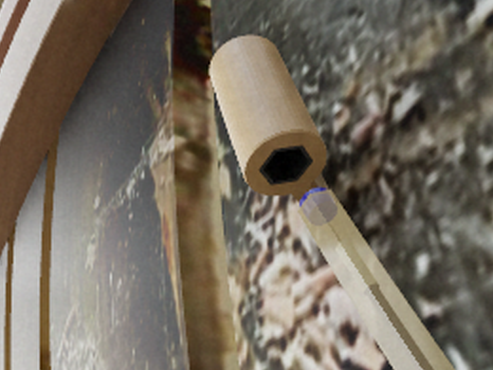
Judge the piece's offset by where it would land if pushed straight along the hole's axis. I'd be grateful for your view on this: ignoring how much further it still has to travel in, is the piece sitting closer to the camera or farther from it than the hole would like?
closer
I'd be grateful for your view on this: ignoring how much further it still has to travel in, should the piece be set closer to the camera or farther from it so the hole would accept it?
farther
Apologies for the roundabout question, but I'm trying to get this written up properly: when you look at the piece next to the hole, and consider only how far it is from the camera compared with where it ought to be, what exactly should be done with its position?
Move it farther from the camera
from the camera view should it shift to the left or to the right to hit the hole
to the left
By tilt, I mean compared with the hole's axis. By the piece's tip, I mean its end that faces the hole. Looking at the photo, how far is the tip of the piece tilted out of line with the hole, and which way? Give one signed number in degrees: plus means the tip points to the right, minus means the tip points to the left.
-5°
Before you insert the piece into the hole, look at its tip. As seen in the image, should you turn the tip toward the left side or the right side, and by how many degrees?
The right side, 5 degrees
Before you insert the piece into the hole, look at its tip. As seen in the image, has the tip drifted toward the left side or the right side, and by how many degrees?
The left side, 5 degrees
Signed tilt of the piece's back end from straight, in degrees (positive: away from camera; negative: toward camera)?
-4°
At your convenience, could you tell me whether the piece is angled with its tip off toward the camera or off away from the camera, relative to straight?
Away
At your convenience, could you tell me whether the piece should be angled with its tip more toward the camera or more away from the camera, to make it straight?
Toward
